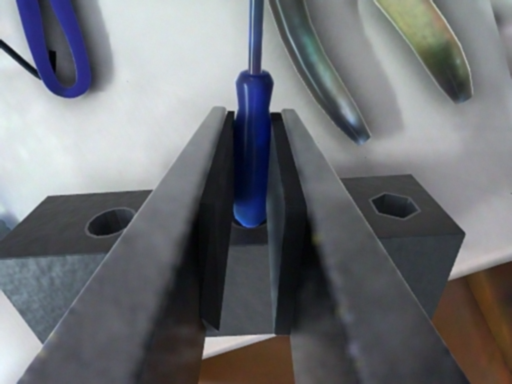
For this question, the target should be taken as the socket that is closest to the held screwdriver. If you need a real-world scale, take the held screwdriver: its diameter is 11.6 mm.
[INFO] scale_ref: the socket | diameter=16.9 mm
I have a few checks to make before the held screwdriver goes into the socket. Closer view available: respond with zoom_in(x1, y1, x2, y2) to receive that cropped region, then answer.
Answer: zoom_in(140, 100, 350, 310)
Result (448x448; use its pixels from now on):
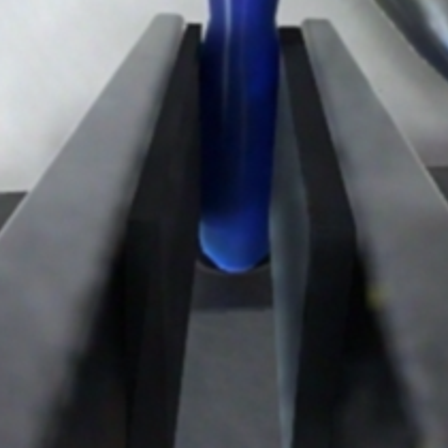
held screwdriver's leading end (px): (235, 253)
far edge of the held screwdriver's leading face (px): (234, 232)
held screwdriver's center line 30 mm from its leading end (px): (241, 95)
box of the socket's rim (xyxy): [190, 215, 284, 271]
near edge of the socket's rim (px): (240, 271)
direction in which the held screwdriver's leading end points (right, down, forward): [-0.03, 0.76, 0.65]
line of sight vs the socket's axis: 54°
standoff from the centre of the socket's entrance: 0.41 cm
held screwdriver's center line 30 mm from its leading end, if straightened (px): (220, 80)
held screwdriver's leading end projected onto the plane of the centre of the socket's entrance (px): (237, 273)
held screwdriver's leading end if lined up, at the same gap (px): (235, 223)
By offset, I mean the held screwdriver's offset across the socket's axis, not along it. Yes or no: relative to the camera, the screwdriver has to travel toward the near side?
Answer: No
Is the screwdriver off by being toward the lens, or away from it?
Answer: Toward the lens, 8.8 mm.
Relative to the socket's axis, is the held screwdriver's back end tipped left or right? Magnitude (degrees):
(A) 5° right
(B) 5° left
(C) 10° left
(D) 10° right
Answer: A
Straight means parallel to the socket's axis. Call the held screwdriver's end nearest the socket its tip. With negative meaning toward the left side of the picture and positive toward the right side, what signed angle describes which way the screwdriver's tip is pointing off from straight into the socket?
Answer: -5°
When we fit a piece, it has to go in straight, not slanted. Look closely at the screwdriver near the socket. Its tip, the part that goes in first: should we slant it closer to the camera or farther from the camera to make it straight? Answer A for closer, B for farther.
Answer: A
